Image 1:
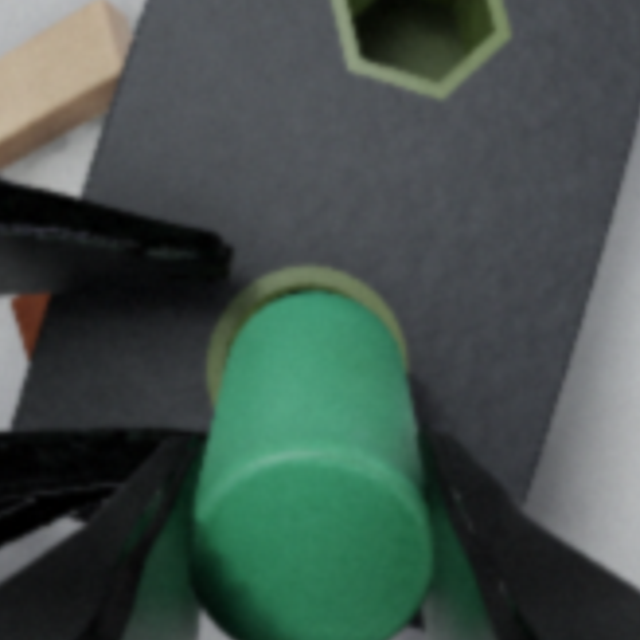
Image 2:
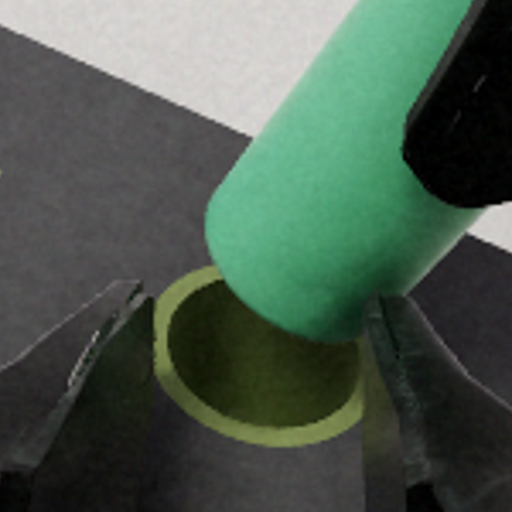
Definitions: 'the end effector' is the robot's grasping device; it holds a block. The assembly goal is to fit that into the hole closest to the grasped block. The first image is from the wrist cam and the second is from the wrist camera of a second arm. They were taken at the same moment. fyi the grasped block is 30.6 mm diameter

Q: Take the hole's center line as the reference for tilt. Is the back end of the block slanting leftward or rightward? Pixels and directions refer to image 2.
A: It slants rightward.
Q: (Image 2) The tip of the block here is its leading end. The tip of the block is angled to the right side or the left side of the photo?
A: It is angled to the left side.
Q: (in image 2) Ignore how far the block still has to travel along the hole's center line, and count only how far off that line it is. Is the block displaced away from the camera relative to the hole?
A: Yes
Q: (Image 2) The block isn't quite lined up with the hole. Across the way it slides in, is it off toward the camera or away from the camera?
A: away
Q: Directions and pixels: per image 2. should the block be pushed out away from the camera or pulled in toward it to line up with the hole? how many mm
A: pulled in toward the camera, 1.5 mm
